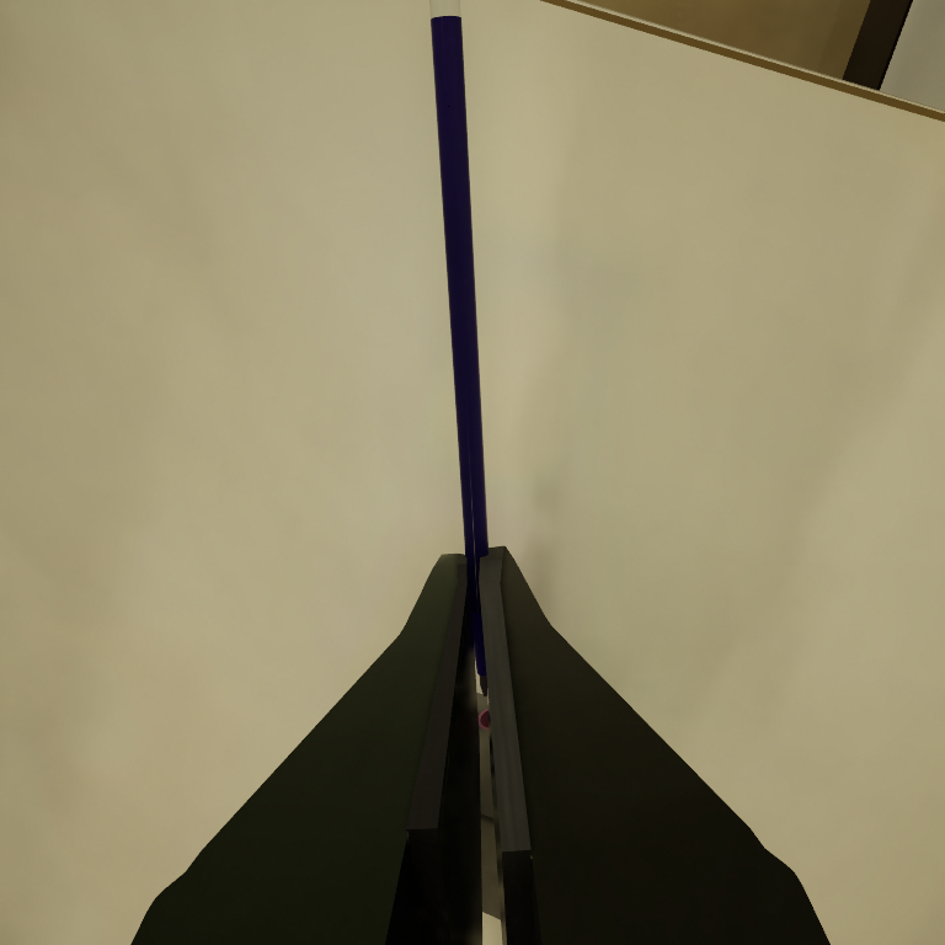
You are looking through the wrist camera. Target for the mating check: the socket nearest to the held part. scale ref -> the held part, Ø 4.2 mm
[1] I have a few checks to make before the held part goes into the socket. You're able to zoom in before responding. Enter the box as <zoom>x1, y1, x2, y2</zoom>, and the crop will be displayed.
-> <zoom>350, 560, 560, 770</zoom>
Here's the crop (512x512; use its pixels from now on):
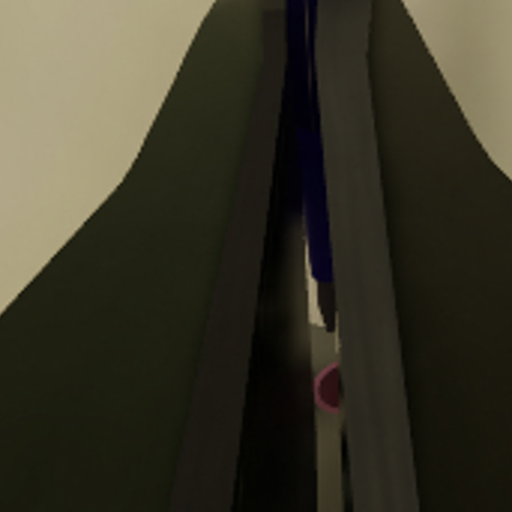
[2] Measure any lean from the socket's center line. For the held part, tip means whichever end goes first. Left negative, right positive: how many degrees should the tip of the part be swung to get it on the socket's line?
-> 8.4°
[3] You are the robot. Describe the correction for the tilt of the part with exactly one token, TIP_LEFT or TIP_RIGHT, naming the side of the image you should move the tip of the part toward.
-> TIP_RIGHT
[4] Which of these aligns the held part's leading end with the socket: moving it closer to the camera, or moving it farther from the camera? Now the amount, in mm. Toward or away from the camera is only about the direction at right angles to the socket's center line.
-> farther, 3 mm
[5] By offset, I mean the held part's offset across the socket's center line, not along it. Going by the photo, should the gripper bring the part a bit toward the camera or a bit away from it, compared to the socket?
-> A bit away from the camera, 3 mm.
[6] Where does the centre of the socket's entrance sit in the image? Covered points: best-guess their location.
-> x=348, y=385
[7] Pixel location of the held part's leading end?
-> x=330, y=330
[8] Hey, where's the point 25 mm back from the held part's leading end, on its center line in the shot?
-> x=314, y=49
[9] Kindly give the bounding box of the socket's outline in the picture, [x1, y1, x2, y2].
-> [318, 362, 379, 409]
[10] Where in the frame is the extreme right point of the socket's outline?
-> x=379, y=377
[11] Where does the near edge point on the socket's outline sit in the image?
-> x=354, y=407
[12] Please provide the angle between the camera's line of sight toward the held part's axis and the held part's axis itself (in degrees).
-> 50.4 deg
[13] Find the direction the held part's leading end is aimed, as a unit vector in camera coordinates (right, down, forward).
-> [0.05, 0.92, 0.38]
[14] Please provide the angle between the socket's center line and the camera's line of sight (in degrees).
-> 47.0 deg
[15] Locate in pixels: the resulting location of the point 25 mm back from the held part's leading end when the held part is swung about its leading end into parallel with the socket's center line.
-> x=265, y=63
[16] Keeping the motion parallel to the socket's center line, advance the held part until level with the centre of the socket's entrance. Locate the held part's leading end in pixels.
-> x=350, y=411
